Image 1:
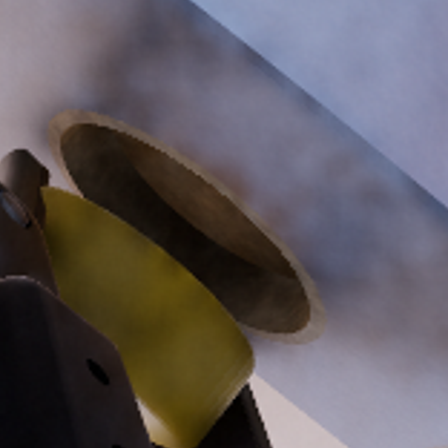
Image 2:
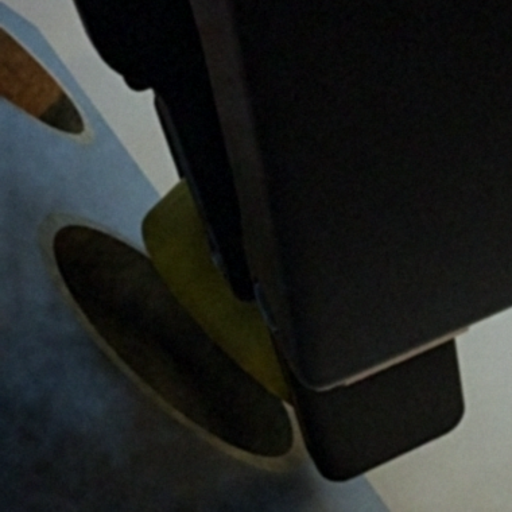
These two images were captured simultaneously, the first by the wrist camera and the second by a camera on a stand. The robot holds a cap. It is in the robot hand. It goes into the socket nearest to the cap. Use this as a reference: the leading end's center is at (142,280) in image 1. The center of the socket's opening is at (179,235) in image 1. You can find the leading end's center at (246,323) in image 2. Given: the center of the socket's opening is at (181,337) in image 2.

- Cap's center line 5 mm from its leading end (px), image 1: (120,305)
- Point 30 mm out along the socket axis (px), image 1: (35,403)
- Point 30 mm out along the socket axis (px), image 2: (338,184)
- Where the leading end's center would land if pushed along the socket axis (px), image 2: (217,350)
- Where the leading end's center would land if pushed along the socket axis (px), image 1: (166,250)

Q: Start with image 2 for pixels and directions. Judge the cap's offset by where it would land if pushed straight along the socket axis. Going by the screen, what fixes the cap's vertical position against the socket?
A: Bring it higher

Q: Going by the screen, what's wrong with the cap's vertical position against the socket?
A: It's low

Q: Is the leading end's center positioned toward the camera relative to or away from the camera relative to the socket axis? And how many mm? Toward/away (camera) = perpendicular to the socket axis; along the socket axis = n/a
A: Away, 7.8 mm

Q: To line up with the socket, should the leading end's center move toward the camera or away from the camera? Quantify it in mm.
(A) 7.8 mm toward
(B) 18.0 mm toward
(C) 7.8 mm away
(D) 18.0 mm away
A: A
